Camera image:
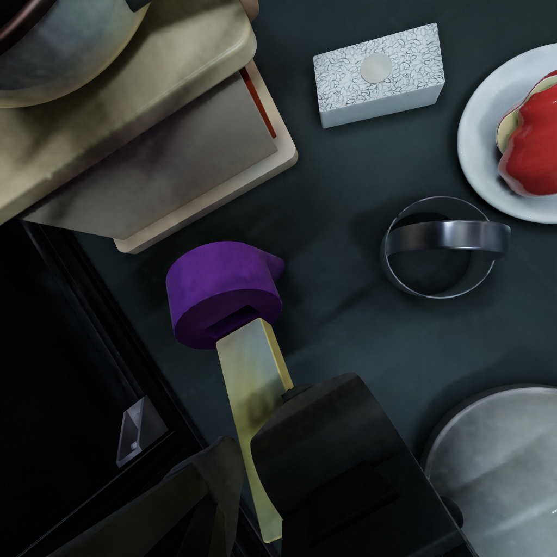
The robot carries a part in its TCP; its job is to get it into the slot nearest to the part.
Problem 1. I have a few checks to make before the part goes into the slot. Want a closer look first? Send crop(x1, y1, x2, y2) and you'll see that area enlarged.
crop(150, 260, 340, 450)
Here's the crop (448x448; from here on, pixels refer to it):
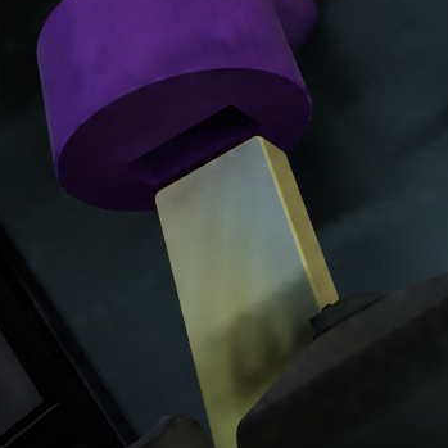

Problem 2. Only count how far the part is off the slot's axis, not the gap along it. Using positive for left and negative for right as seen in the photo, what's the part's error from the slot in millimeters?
-4 mm

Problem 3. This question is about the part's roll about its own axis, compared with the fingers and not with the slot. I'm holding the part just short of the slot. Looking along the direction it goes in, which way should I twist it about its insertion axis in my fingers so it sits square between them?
Clockwise

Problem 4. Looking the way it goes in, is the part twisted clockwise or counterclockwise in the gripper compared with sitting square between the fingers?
It's twisted counterclockwise in the gripper.

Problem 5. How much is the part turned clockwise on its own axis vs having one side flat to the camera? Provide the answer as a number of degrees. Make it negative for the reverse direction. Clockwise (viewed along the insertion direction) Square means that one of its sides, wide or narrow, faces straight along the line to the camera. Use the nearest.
-23.9

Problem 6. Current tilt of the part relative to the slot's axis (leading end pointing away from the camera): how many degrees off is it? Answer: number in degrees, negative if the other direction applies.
+0.5

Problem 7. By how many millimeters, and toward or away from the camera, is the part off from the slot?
3 mm away from the camera.

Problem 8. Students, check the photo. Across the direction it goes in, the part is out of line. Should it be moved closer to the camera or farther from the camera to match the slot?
Closer

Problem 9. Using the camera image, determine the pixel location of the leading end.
[219, 171]

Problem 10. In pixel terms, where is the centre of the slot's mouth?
[190, 147]

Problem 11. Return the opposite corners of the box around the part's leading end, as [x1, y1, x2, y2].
[152, 132, 284, 206]

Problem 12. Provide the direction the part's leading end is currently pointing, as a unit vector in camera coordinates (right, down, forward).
[-0.33, -0.76, 0.56]

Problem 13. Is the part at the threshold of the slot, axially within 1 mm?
No

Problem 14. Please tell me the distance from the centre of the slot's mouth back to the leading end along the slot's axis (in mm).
5 mm

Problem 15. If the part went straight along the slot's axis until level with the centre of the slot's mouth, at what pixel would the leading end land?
[212, 148]
